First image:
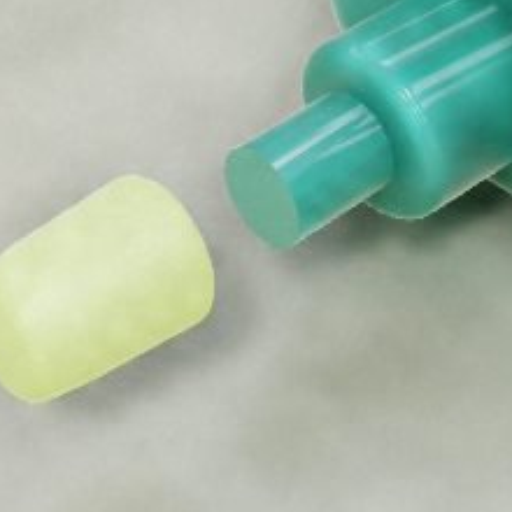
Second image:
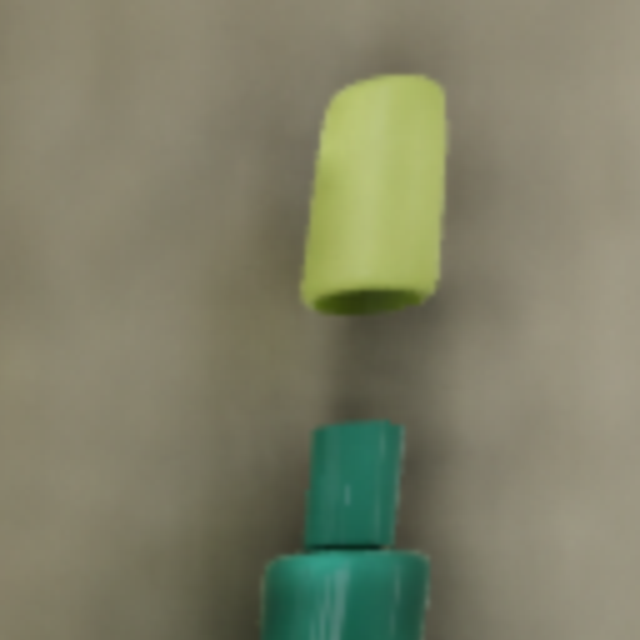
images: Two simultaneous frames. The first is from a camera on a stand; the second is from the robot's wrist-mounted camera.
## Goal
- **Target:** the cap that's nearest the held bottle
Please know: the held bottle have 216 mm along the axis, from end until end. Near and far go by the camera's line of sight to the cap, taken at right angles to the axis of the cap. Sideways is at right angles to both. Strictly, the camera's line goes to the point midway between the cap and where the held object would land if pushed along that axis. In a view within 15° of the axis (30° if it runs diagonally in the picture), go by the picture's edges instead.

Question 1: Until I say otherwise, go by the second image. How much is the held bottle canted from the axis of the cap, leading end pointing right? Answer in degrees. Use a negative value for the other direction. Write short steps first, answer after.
Leading end at (357, 429)
10 mm back along its center line: (347, 546)
If it were straight, that would be at (346, 547)
The difference has a component of 0.8 px right
At about 10.5 px/mm, that's 0.8 / 10.5 = 0.1 mm
Its tail end leans asin(0.1 / 10) = 1° that way, so its leading end points left
=> -1
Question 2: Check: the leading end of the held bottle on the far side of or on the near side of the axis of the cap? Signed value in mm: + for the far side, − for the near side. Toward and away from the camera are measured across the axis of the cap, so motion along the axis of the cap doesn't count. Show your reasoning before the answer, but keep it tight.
The second image: leading end at (357, 429), cap at (367, 301)
The first image: leading end at (260, 198), cap at (167, 244)
Let g be the gap along the axis, d the offset away from the second image's camera, and s the offset to the right in the second image
s ≈ 0.2 mm
In the second image it looks 9.9 mm out along the axis: 0.98 g + 0.18 d = 9.9
In the first image it looks 8.0 mm out along the axis: 0.89 g - 0.42 d - 0.19 s = 8.0
Solving: g = 9.8 mm, d = 1.6 mm
=> 1.6
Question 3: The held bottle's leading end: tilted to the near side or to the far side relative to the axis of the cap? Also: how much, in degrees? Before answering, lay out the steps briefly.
If it were straight, the held bottle would be seen about 83° from end-on
It's seen about 82° from end-on
Its tail end leans 83 - 82 = 1° to the near side, so its leading end points to the far side
=> far side, 1°
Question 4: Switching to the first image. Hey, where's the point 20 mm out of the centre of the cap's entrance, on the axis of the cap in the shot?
(362, 130)
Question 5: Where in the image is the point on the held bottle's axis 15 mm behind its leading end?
(397, 114)
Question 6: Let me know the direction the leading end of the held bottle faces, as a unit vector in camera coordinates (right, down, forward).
[-0.75, 0.37, -0.54]
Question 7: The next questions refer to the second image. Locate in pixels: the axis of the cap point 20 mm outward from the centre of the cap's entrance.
(345, 548)
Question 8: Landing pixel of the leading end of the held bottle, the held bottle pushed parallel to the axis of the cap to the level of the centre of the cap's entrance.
(369, 305)
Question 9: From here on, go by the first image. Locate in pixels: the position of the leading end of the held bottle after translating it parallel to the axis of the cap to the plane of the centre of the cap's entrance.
(162, 255)
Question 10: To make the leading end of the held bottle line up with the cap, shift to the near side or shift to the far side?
near side
